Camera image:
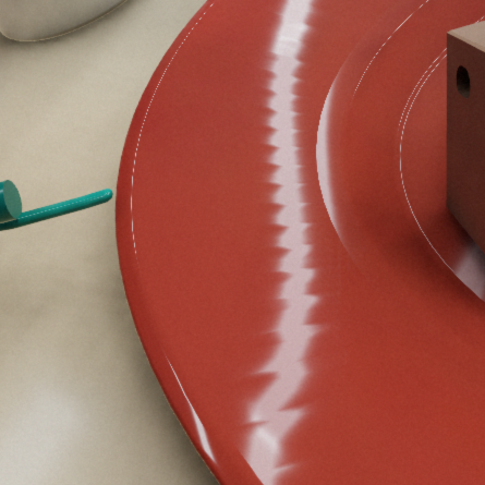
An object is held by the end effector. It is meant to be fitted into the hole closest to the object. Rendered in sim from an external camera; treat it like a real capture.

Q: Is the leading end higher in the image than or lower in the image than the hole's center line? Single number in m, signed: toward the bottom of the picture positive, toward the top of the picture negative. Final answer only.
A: 0.0046

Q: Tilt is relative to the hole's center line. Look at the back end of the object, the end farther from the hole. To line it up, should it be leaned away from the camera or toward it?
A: Toward it

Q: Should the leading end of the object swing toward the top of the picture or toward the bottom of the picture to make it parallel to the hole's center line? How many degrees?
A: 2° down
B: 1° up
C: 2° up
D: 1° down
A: A

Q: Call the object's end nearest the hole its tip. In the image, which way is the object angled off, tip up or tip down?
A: Tip up

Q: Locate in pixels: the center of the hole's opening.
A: (463, 81)

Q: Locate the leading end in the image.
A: (112, 193)

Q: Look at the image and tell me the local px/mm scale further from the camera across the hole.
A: 2.1

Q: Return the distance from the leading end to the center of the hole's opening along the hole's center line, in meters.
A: 0.0645 m

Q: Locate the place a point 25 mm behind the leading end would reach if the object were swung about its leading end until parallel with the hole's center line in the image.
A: (11, 218)

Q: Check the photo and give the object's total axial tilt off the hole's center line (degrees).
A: 3°
